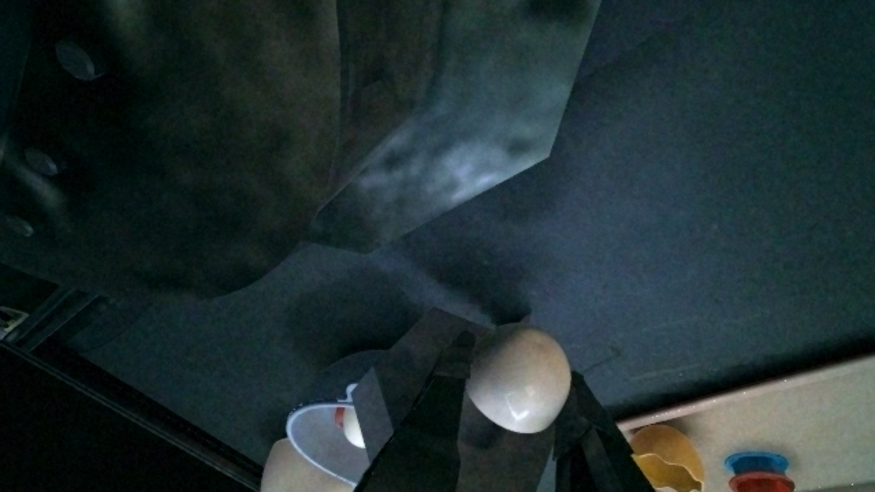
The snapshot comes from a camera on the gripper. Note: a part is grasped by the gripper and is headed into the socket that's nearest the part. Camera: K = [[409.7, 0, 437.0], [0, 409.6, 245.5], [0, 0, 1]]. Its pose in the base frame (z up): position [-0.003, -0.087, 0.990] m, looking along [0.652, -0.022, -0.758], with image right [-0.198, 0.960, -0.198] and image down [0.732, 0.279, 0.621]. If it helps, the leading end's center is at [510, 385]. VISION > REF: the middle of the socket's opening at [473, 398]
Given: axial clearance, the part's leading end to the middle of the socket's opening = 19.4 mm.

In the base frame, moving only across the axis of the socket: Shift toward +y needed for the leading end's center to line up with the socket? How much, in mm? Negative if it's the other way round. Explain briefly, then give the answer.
Move toward the bottom of the picture ≈ -4.1 mm, along [0.22, 0.75, 0.62]
Move away from the viewer ≈ -2.6 mm, along [0.18, 0.60, -0.78]
y: -4.1 × 0.75 + -2.6 × 0.6 = -4.6 mm
=> -4.6

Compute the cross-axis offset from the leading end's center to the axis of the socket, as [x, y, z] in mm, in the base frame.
[-1.4, -4.6, -0.5]

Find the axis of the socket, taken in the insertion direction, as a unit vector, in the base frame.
[0.96, -0.28, 0.00]

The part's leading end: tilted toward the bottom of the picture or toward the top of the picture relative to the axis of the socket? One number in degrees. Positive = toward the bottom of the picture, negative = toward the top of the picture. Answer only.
13

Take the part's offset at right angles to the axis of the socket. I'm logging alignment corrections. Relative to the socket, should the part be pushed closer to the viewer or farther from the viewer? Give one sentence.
It should be pushed closer to the viewer.

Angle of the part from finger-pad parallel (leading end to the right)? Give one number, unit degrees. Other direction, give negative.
4
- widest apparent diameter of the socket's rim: 101 px
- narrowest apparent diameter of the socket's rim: 73 px
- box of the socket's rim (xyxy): [431, 354, 513, 449]
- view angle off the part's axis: 42 degrees
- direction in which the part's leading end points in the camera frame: [-0.28, 0.76, 0.59]
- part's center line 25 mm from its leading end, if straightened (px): [551, 356]
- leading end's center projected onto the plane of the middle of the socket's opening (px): [483, 404]
